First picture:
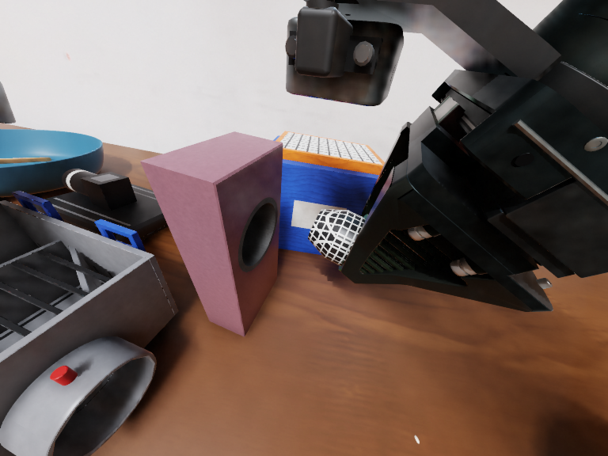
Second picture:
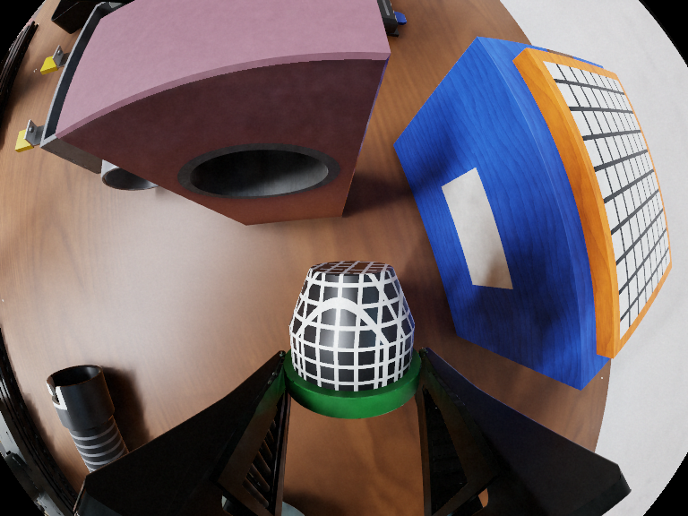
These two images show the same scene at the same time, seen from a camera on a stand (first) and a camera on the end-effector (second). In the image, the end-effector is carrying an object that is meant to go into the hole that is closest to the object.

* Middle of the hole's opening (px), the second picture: [258, 178]
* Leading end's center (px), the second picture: [351, 266]

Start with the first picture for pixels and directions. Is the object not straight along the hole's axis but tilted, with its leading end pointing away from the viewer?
No

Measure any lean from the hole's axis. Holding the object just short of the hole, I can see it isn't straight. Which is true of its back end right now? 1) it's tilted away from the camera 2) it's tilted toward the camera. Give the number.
1
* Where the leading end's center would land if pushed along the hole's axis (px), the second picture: [342, 168]

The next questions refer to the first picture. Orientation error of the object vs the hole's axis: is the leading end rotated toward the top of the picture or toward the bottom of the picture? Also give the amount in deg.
Up, 9°

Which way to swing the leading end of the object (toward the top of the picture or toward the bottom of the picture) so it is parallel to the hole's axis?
Down
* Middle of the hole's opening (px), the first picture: [261, 234]
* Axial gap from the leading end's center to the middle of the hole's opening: 30.3 mm
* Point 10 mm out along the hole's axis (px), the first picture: [274, 239]

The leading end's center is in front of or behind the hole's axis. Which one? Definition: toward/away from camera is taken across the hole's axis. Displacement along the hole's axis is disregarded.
Behind

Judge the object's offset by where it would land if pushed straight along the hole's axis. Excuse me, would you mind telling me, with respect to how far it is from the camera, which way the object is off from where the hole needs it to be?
Too far from the camera
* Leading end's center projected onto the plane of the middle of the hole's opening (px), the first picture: [278, 212]
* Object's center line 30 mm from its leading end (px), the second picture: [352, 357]
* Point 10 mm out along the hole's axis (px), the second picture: [259, 208]
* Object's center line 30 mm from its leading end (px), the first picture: [352, 241]
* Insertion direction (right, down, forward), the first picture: [-0.94, -0.30, 0.18]
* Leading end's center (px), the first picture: [315, 223]
